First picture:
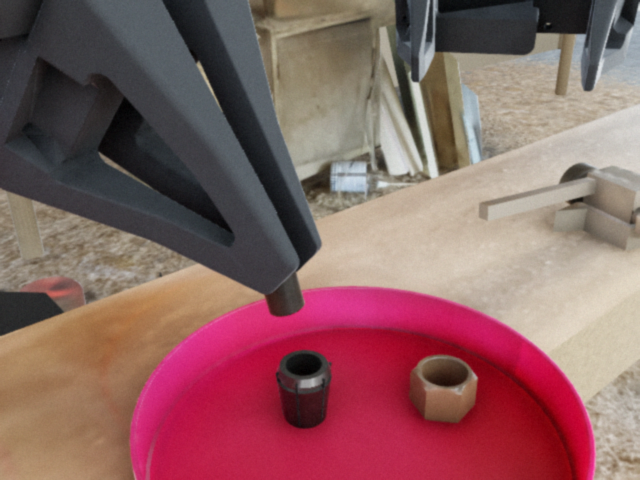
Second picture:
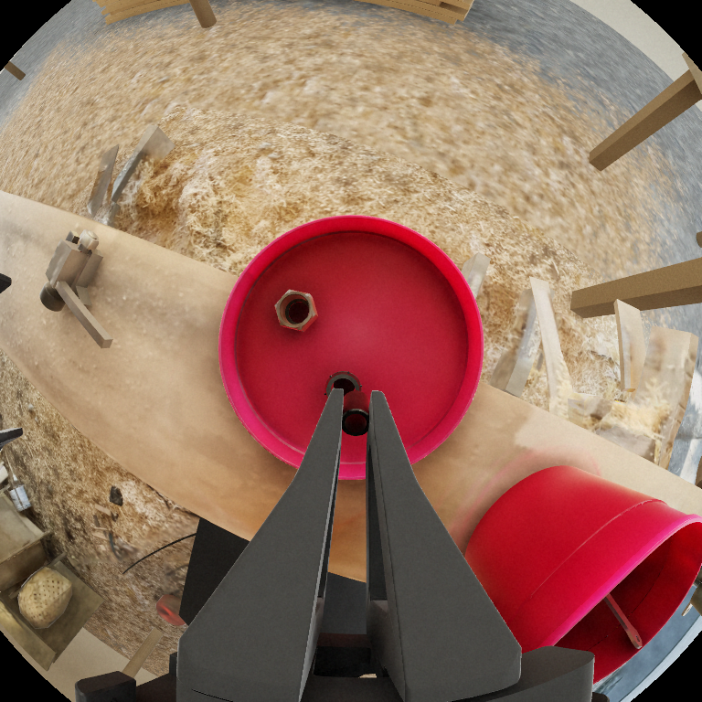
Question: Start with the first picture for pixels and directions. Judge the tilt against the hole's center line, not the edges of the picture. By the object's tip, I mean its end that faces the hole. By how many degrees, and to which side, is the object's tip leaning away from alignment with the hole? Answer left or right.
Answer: 12.6 degrees, right
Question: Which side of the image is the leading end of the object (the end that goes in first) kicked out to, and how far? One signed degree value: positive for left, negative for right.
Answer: -12.6°
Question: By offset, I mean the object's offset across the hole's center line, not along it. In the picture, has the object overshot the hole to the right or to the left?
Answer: It has overshot to the left.
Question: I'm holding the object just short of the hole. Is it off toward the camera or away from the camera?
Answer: It's off toward the camera.
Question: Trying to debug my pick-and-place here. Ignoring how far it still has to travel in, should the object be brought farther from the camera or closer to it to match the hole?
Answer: Farther
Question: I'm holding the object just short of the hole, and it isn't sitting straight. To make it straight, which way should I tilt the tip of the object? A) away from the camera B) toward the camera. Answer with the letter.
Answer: A
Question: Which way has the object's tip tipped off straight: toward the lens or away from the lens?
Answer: Toward the lens, by 7.8°.
